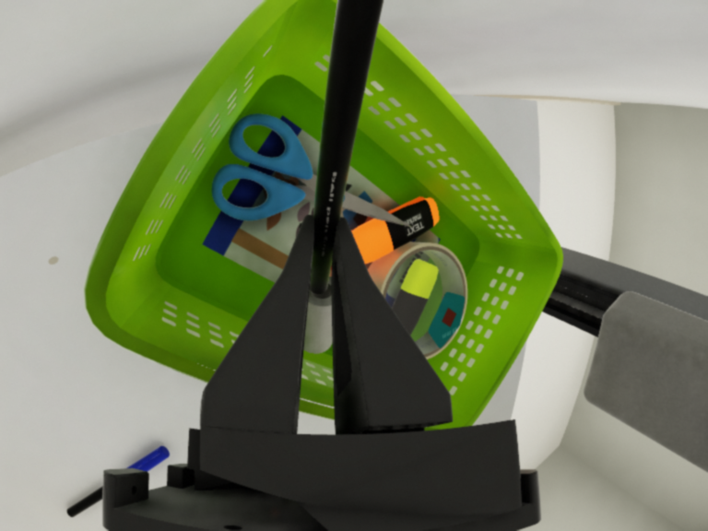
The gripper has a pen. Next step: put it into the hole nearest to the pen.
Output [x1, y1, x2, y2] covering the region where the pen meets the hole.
[250, 210, 360, 320]
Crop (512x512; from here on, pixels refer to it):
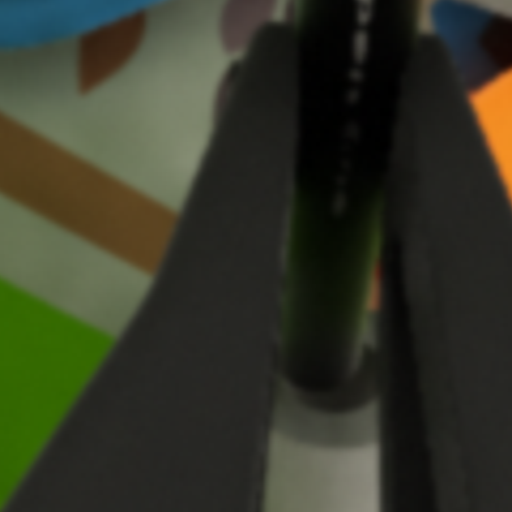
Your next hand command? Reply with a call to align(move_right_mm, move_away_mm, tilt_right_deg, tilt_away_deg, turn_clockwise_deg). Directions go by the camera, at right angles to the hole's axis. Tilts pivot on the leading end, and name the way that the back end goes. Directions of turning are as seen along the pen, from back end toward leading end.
align(2.0, -0.8, 0, 15, 0)
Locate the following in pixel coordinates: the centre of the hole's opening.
[332, 371]
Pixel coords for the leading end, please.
[315, 354]
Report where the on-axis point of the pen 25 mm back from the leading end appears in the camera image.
[330, 228]
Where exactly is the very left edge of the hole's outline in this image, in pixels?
[279, 364]
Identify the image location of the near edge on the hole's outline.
[326, 412]
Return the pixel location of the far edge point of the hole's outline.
[337, 332]
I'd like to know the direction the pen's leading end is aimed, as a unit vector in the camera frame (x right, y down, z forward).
[-0.15, 0.51, 0.85]
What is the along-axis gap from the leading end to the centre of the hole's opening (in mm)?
1.3
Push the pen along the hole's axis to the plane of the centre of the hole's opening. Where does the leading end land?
[314, 362]
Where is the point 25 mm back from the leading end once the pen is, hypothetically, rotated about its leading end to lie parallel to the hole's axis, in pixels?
[338, 175]
